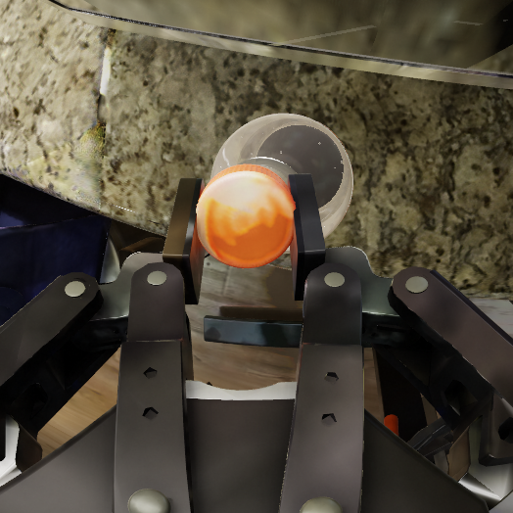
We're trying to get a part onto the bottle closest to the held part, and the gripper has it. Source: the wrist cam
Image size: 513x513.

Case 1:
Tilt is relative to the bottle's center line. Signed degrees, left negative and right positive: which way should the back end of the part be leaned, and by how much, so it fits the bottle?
-11.3°
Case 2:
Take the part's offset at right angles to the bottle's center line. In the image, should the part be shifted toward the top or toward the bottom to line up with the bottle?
Toward the bottom
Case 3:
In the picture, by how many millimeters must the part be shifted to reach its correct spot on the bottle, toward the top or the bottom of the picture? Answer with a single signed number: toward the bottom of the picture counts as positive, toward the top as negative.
+0.8 mm
